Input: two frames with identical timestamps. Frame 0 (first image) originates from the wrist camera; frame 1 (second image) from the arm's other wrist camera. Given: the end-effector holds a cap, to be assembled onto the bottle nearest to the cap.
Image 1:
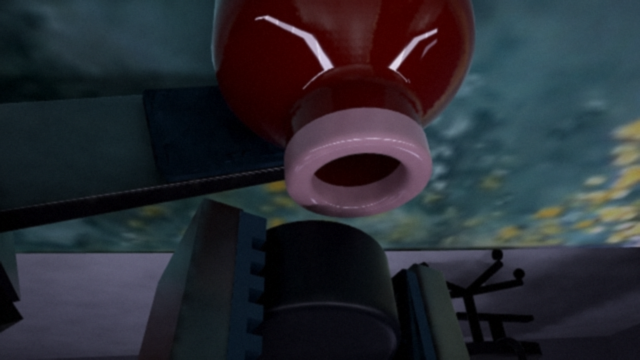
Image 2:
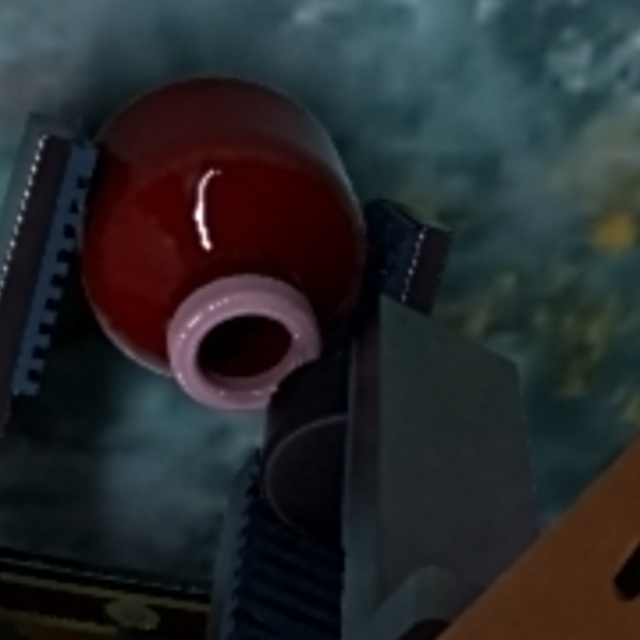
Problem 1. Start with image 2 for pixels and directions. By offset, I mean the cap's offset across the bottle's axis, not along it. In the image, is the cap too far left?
No
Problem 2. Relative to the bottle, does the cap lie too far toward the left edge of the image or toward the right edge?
It lies too far toward the right edge.
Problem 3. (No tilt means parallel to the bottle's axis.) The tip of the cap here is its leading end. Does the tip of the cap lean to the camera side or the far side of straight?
It leans to the far side, by 4°.
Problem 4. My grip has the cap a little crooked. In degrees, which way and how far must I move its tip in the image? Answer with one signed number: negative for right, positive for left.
15°
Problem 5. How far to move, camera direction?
10.9 mm toward the camera.
